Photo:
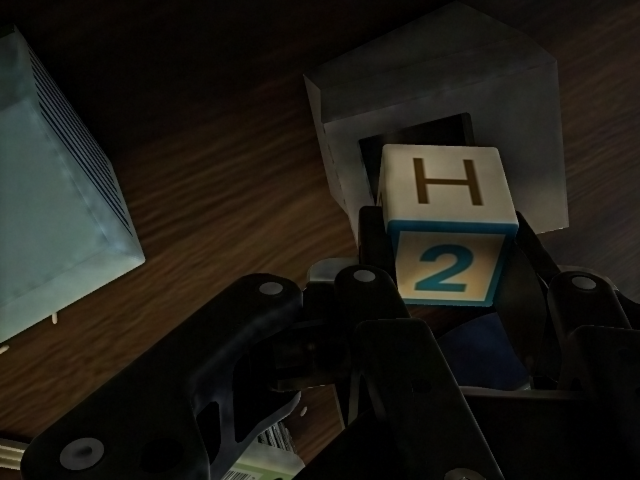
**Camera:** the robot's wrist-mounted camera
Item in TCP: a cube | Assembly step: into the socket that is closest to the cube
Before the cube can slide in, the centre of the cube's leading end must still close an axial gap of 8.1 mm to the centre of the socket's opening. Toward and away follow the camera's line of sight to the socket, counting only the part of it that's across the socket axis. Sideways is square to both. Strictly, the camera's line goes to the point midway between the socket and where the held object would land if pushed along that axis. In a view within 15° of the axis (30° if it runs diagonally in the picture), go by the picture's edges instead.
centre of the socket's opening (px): (422, 176)
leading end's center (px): (432, 187)
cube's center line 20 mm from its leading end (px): (439, 238)
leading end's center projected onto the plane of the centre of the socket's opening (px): (427, 175)
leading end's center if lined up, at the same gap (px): (426, 189)
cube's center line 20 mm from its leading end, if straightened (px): (444, 223)
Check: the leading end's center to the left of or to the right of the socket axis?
right
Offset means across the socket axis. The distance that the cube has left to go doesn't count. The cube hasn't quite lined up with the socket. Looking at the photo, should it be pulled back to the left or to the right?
It should be pulled back to the left.
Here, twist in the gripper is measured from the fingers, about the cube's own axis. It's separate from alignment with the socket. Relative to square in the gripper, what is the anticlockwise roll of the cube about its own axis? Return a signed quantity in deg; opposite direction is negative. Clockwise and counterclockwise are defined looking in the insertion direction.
0.4
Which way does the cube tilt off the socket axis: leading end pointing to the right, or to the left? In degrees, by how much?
7.0° right
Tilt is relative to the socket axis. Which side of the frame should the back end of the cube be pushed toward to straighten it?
Right
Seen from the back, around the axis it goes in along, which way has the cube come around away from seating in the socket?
Clockwise
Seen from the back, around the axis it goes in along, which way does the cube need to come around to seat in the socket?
Counterclockwise
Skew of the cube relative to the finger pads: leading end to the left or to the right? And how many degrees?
0.3° left
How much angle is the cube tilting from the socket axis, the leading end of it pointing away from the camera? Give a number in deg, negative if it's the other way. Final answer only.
-12.0
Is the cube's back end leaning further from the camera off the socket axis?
yes
